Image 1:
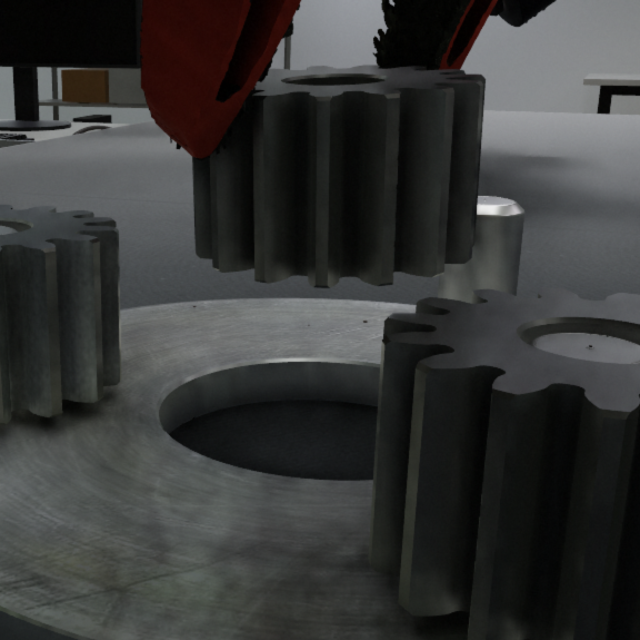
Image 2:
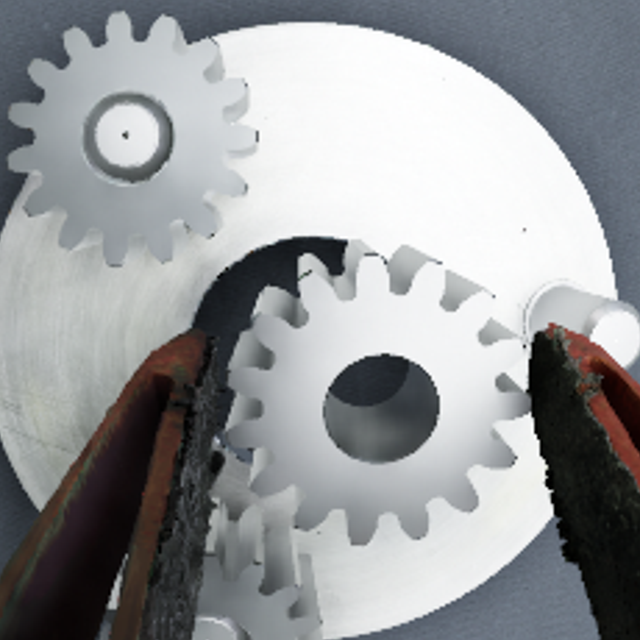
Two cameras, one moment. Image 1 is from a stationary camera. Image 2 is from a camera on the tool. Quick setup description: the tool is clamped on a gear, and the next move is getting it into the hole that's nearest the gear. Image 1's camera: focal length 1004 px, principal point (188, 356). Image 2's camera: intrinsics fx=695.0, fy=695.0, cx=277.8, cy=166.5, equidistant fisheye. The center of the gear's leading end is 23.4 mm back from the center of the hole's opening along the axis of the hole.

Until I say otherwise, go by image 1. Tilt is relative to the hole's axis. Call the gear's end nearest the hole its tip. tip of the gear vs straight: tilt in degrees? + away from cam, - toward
+4°
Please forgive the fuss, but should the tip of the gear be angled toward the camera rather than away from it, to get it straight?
Yes
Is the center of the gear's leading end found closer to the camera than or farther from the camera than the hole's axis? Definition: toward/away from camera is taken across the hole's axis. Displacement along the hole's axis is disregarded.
farther
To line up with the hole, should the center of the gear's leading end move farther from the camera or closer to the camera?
closer
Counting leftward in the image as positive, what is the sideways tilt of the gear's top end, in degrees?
2°
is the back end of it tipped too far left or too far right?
left
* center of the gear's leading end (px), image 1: (332, 247)
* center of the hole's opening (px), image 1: (323, 409)
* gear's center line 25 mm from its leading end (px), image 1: (335, 80)
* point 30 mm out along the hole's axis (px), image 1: (332, 214)
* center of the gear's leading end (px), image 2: (364, 363)
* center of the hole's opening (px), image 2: (311, 362)
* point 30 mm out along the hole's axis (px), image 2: (327, 405)
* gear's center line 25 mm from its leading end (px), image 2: (381, 409)
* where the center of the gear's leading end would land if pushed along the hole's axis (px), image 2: (346, 336)
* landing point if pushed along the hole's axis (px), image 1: (326, 391)
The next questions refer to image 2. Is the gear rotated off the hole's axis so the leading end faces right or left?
right
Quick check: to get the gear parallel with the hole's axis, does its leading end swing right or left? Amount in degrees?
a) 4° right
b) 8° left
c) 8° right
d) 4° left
d
